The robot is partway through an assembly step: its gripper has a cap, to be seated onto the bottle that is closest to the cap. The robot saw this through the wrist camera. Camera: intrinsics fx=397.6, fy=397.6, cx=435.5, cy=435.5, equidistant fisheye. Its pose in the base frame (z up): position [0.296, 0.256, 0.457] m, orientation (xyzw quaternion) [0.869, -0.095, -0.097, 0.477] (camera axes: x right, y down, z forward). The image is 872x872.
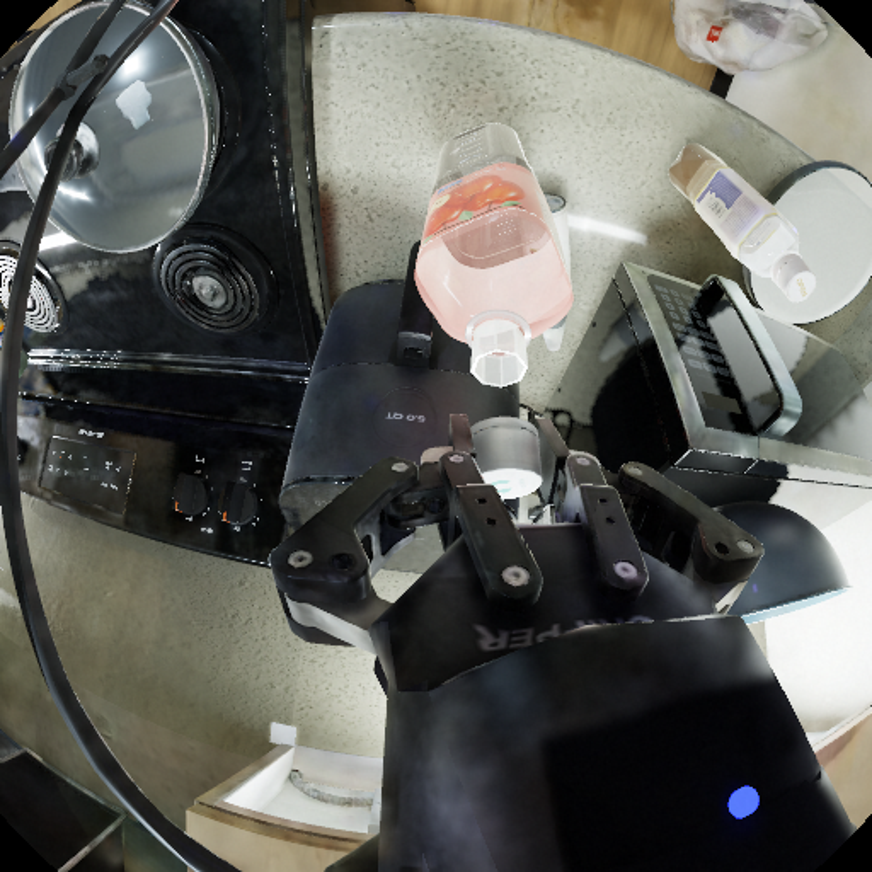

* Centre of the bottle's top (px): (499, 369)
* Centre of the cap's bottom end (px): (501, 436)
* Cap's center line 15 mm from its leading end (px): (504, 467)
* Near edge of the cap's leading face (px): (501, 415)
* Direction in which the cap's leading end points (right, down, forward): [0.01, -0.85, 0.52]
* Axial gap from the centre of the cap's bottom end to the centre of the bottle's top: 32.2 mm
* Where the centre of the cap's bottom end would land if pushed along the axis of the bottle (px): (500, 378)
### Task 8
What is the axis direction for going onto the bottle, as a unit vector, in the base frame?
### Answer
[0.00, 0.00, -1.00]
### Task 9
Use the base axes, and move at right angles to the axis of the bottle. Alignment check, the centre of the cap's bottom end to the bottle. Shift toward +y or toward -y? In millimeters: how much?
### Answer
6.9 mm +y
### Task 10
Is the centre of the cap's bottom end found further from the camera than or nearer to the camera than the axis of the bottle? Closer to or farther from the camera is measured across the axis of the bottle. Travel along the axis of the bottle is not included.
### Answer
Further
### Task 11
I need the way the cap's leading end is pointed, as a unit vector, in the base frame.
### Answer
[-0.06, 0.02, -1.00]
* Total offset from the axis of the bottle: 7.0 mm
